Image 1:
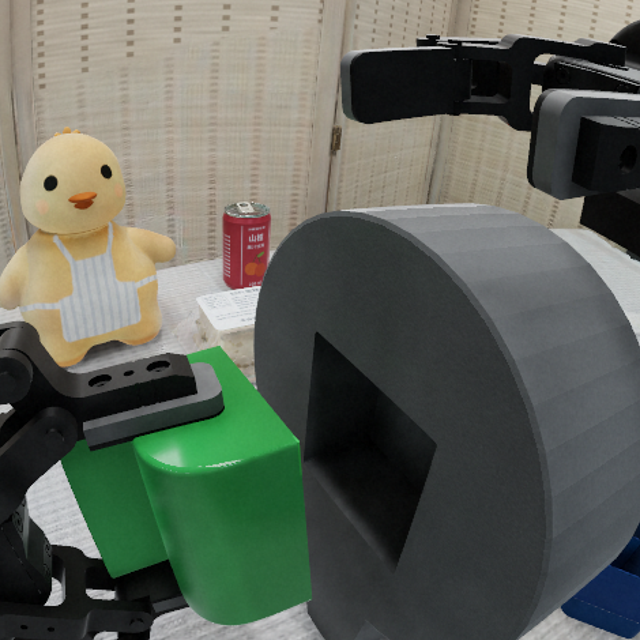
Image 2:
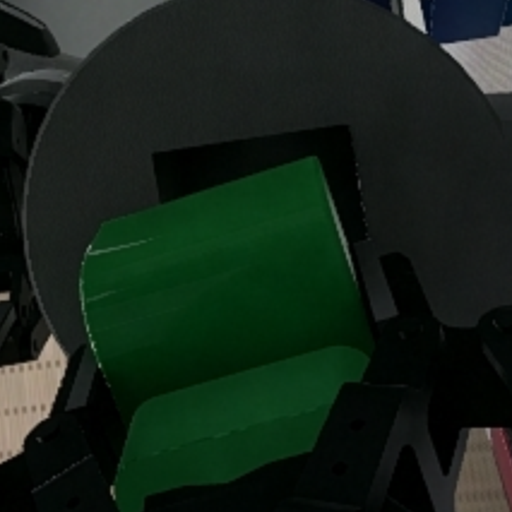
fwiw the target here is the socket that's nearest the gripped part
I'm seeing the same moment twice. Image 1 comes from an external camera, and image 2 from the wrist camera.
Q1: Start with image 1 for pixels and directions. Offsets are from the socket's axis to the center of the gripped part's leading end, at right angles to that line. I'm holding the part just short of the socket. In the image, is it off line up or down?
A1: up
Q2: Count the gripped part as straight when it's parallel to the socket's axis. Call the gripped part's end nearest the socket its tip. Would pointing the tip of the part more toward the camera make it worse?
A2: Yes
